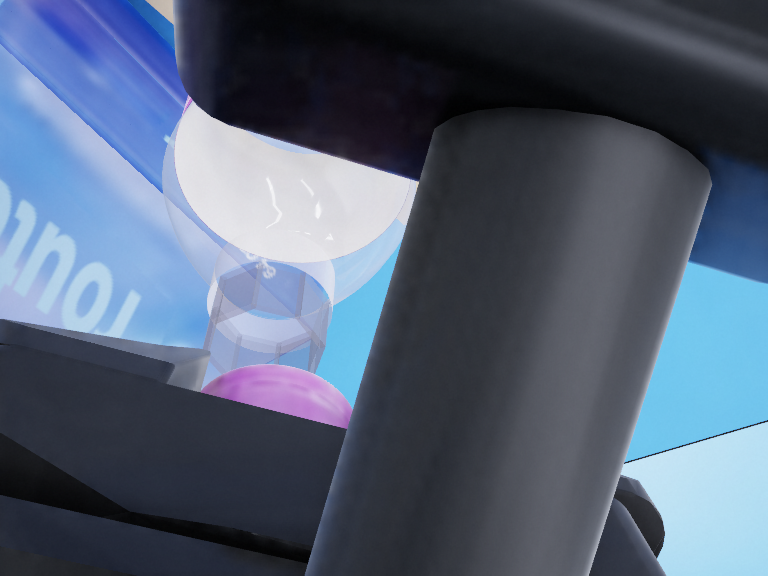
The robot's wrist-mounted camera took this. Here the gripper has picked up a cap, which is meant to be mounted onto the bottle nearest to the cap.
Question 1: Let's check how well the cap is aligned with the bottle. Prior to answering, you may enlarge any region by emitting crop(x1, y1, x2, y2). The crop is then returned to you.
crop(120, 180, 450, 510)
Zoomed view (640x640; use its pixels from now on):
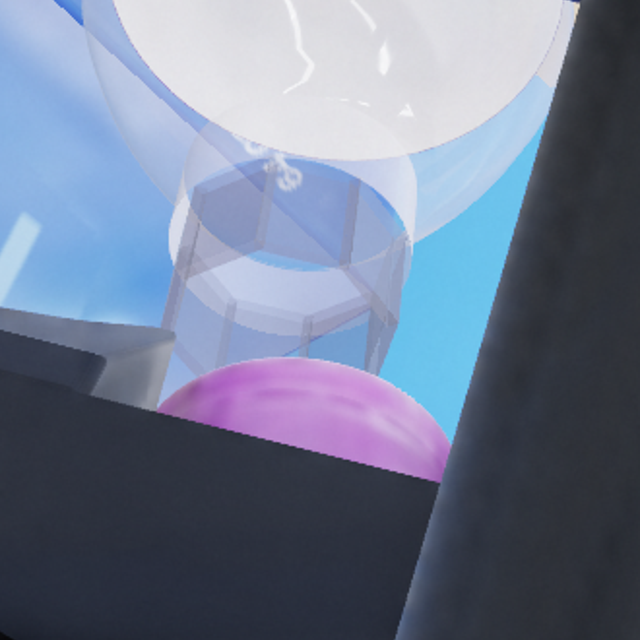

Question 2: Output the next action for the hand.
Swing the cap's rear end 5° farther from the camera, pivoting on its leading end. Shift the cap 4.0 mm left and 2.2 mm farther from the camera. Then guide it straight on.

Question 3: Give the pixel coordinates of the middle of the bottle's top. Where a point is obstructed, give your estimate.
[278, 329]

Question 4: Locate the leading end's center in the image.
[298, 476]

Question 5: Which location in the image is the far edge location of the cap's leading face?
[281, 584]

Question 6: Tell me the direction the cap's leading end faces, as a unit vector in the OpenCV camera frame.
[0.00, -0.60, 0.80]

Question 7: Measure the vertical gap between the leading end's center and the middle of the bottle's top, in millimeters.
20.7 mm

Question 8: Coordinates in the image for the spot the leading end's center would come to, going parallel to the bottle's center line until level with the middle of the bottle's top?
[319, 319]

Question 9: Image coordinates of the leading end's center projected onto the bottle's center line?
[253, 486]
